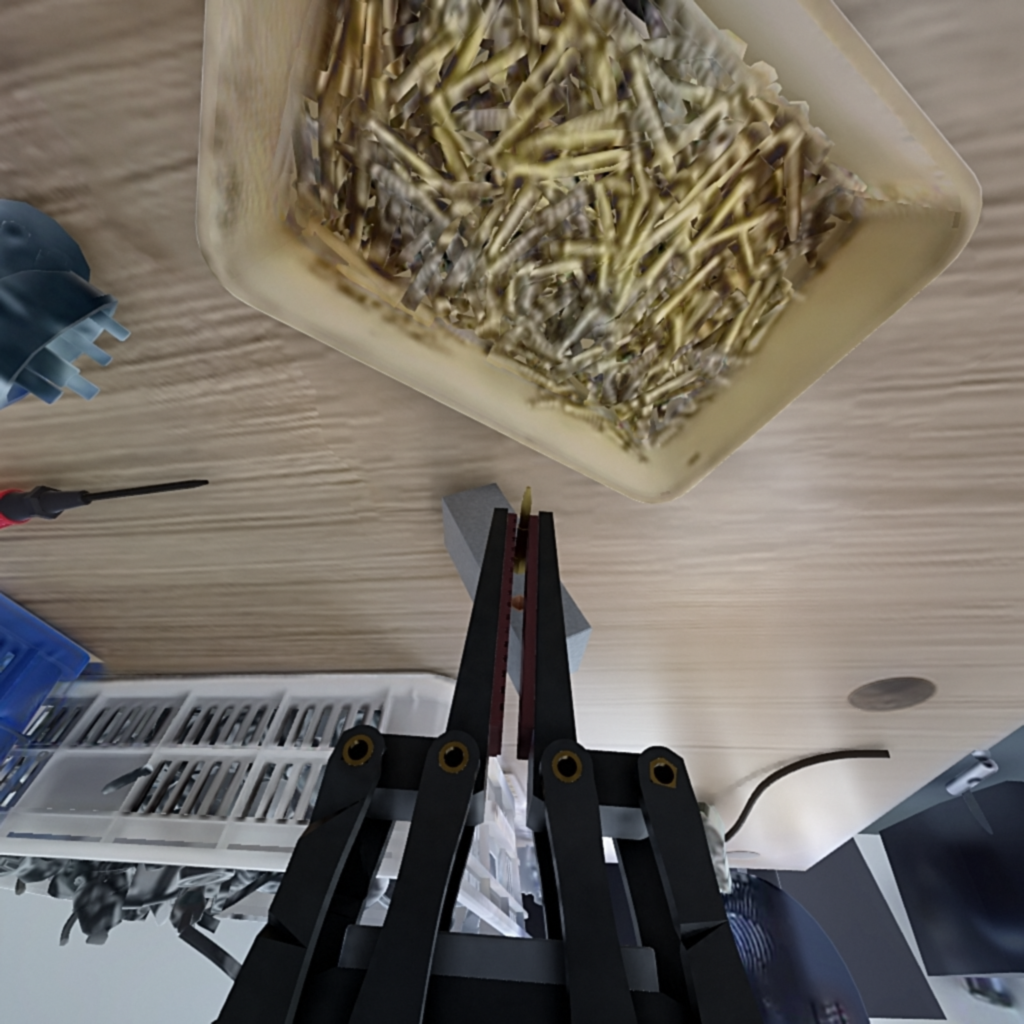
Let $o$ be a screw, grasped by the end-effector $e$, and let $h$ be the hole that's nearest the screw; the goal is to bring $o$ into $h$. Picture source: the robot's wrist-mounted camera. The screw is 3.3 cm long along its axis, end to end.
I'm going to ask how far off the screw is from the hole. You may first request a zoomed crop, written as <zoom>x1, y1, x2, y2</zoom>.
<zoom>380, 460, 610, 690</zoom>
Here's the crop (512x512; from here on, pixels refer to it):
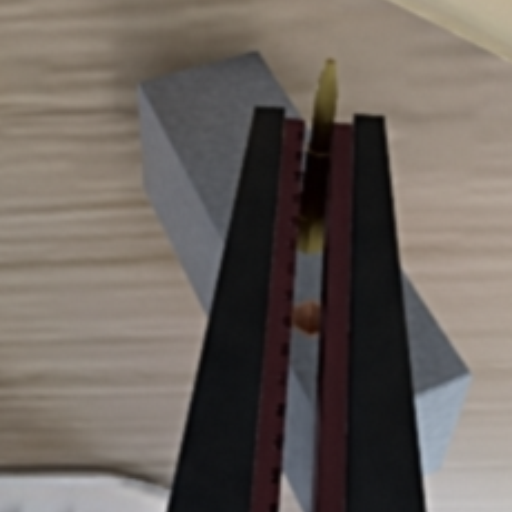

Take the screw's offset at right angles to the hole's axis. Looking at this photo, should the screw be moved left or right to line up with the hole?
It should be moved right.

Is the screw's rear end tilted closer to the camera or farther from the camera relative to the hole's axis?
farther

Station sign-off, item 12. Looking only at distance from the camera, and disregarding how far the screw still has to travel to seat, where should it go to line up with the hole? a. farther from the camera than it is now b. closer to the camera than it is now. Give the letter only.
a

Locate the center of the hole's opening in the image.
[311, 318]

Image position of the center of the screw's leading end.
[308, 243]

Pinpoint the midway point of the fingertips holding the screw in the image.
[314, 177]

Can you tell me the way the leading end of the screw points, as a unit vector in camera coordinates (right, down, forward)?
[-0.09, 0.87, 0.49]

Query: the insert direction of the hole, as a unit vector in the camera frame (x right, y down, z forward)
[-0.06, 0.70, 0.71]

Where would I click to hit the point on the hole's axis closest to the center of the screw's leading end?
[325, 210]

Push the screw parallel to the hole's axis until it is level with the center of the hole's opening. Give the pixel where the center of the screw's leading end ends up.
[295, 350]
